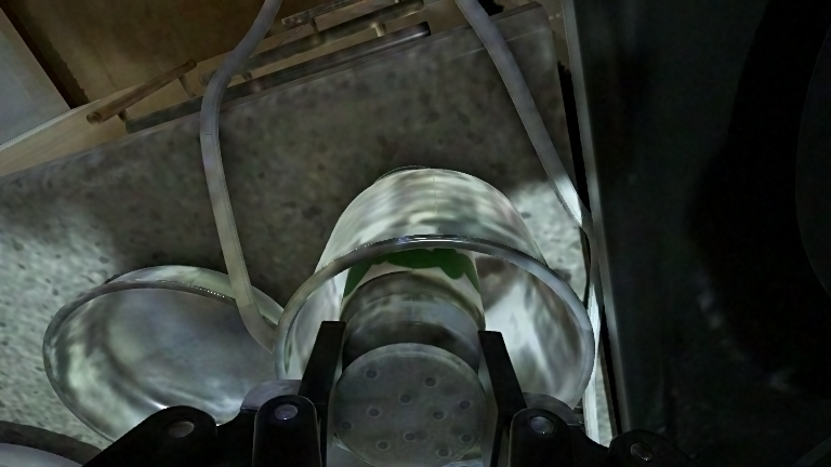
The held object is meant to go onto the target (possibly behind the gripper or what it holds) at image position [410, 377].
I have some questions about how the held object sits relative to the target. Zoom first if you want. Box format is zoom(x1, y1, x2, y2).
zoom(270, 217, 520, 467)
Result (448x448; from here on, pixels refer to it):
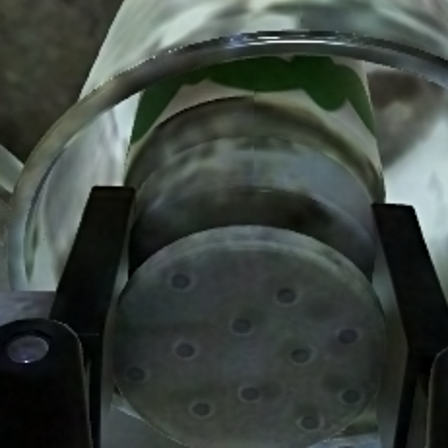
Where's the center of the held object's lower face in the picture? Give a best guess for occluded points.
(248, 333)
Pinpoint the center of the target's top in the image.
(251, 287)
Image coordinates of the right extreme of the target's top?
(383, 290)
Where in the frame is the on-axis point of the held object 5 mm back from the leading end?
(248, 360)
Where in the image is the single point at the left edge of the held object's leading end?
(112, 331)
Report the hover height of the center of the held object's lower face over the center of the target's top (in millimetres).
11.4 mm
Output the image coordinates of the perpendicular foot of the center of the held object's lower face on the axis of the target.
(249, 347)
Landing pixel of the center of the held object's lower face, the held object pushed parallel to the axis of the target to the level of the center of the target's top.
(250, 274)
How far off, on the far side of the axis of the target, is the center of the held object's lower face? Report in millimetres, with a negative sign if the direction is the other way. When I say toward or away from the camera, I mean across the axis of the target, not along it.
-2.9
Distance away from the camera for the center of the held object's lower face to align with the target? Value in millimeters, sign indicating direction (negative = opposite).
+2.9
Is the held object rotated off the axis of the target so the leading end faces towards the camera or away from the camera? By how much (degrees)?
Away, 7°
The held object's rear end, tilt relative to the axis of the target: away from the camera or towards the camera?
Towards
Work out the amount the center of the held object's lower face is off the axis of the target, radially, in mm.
2.9 mm
